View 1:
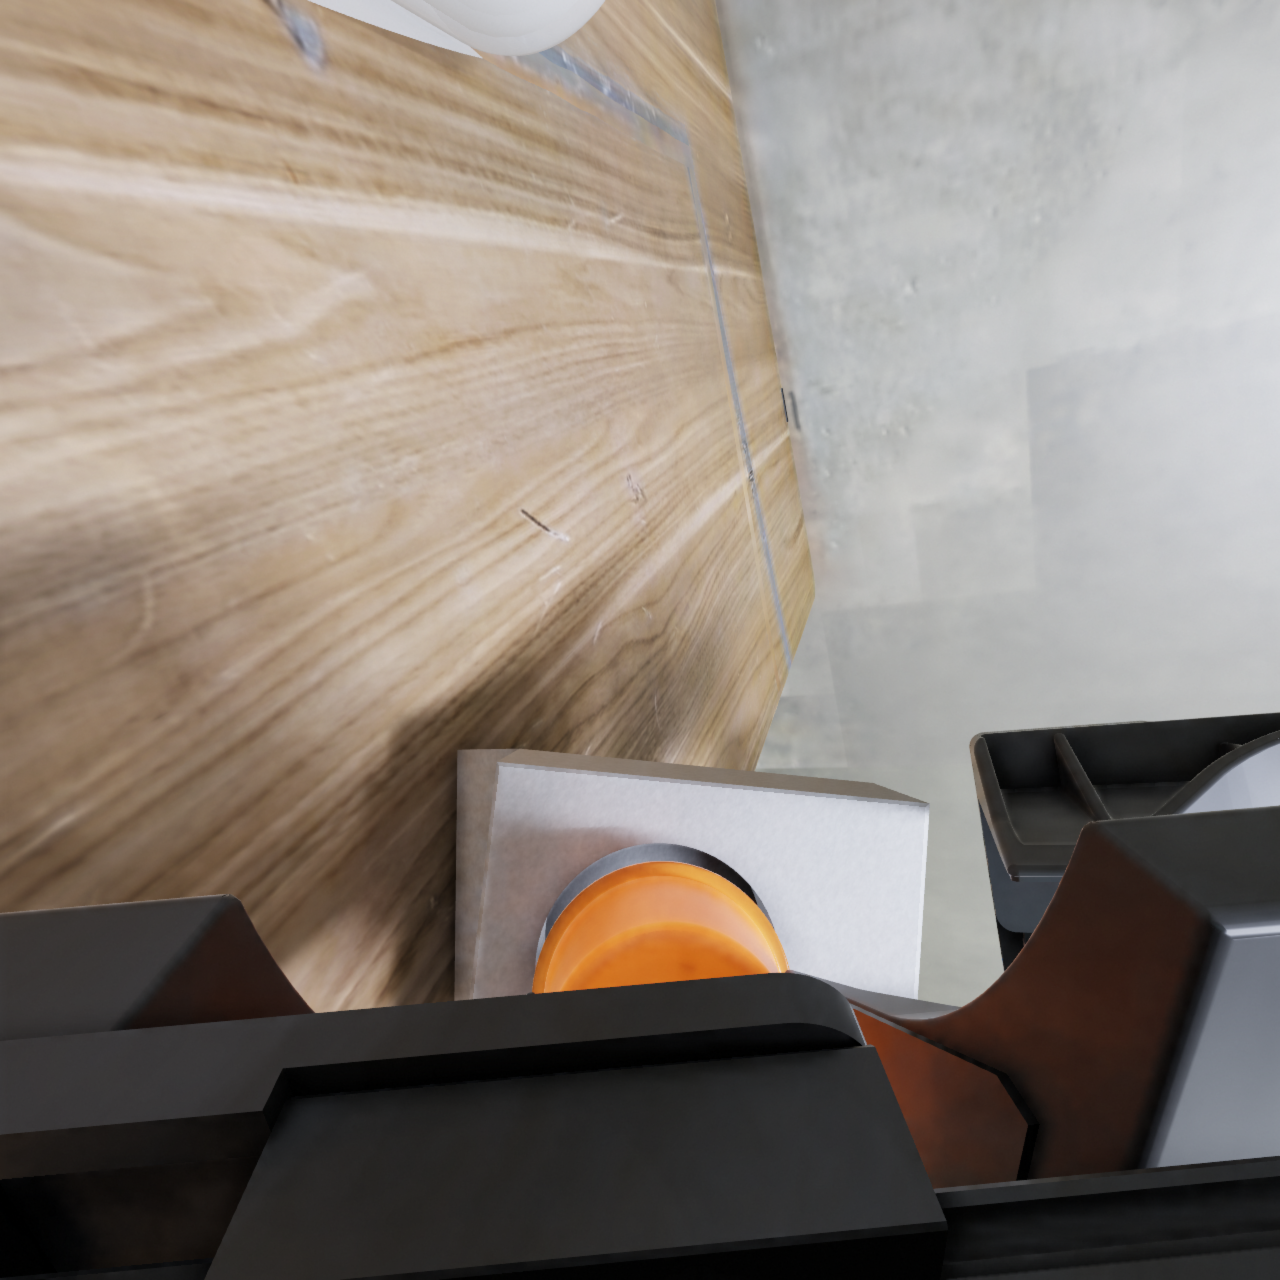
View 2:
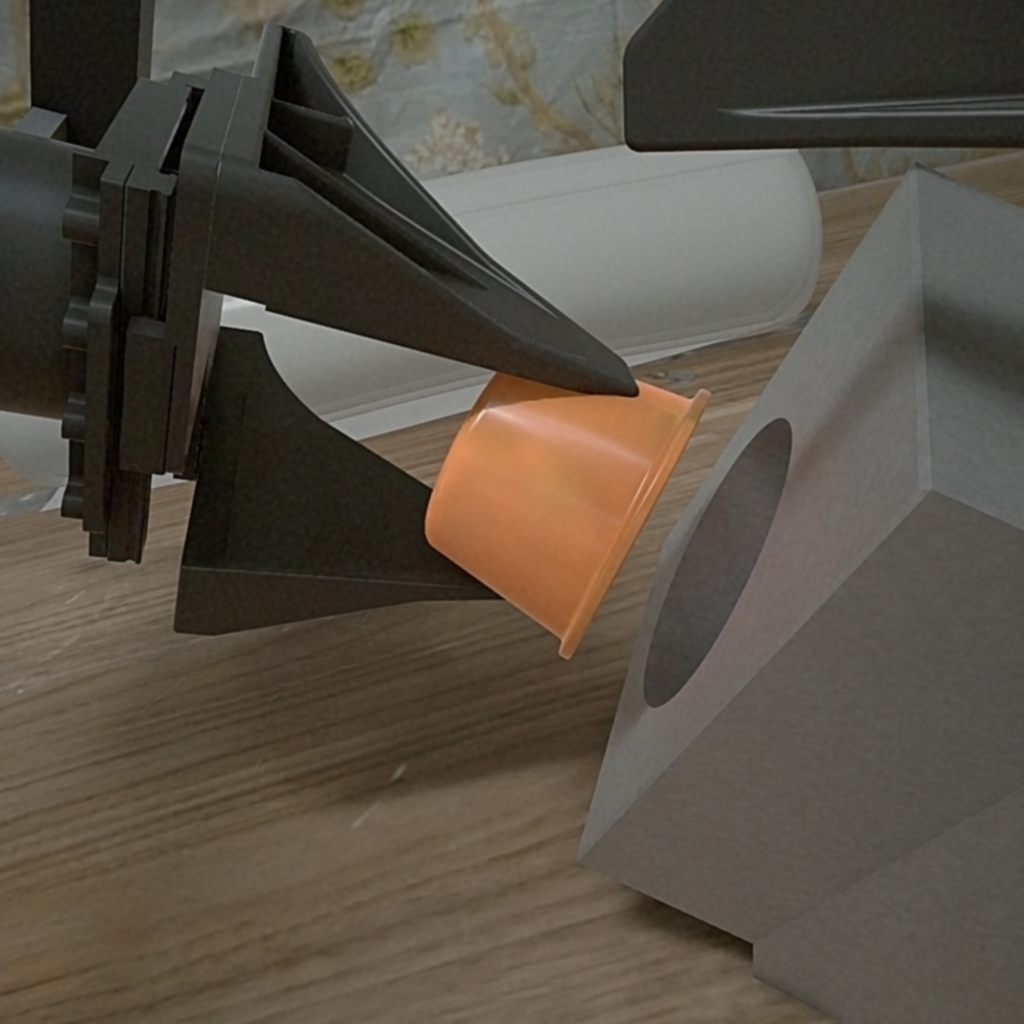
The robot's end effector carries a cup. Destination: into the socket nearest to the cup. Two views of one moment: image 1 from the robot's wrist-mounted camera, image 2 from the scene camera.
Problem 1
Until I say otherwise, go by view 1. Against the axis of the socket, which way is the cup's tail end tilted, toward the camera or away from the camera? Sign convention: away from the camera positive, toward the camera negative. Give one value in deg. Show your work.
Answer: If it were straight, the cup would be seen about 24° from end-on
It's seen about 17° from end-on
Its tail end leans 24 - 17 = 7° toward the camera, so its leading end points away from the camera
So: -7

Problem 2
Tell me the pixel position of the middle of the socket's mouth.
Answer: (658, 968)

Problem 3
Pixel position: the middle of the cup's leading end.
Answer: (662, 996)

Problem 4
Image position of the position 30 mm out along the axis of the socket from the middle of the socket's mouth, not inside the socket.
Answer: (666, 1026)

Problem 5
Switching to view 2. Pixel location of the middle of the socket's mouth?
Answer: (711, 561)

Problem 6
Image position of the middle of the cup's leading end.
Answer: (639, 527)

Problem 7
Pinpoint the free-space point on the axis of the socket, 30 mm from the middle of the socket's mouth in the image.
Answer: (580, 501)

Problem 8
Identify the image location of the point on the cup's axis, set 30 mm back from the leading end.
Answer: (514, 461)

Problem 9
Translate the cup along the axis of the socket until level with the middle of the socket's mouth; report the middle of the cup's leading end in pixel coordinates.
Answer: (711, 560)

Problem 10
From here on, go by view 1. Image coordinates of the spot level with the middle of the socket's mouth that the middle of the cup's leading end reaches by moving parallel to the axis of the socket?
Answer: (658, 967)
